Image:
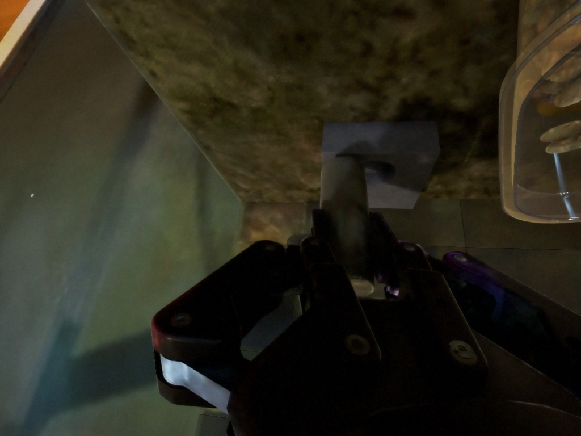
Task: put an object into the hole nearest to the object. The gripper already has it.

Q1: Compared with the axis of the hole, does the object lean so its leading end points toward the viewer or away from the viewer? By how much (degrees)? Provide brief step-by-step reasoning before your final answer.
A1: Leading end at (343, 172)
50 mm back along its center line: (344, 240)
If it were straight, that would be at (340, 247)
The difference has a component of 5.7 px toward the viewer
At about 0.63 px/mm, that's 5.7 / 0.63 = 9.0 mm
Its rear end leans asin(9.0 / 50) = 10° that way, so its leading end points away from the viewer
Final answer: 10 degrees away

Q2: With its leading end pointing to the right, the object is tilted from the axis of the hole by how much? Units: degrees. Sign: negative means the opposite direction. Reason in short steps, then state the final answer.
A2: Leading end at (343, 172)
50 mm back along its center line: (344, 240)
If it were straight, that would be at (340, 247)
The difference has a component of 5.1 px to the right
At about 1.84 px/mm, that's 5.1 / 1.84 = 2.8 mm
Its rear end leans asin(2.8 / 50) = 3° that way, so its leading end points to the left
Final answer: -3

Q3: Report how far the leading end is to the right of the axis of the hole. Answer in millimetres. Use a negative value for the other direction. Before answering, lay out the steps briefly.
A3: Leading end at (343, 172), hole at (372, 173)
Gap along the axis ≈ 11.9 mm
Pushed straight in, it lands at (343, 156)
Its miss has a component of 29.3 px to the left
Scale that way ≈ 1.54 px/mm
Offset = 29.3 / 1.54 = 19.0 mm
Final answer: -19.0

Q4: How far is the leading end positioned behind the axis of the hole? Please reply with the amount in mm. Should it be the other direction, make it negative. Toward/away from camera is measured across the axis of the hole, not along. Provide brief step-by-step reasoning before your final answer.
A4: Leading end at (343, 172), hole at (372, 173)
Gap along the axis ≈ 11.9 mm
Pushed straight in, it lands at (343, 156)
Its miss has a component of 17.6 px toward the viewer
Scale that way ≈ 0.85 px/mm
Offset = 17.6 / 0.85 = 20.7 mm
Final answer: -20.7

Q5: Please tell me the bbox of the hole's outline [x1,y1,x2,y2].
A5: [350, 160, 396, 184]

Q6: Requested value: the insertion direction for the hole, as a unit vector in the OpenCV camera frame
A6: [0.10, -0.91, 0.40]

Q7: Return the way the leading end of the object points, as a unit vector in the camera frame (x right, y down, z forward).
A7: [0.08, -0.82, 0.57]

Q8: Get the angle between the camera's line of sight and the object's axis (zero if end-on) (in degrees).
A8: 46

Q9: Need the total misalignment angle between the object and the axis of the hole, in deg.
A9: 11
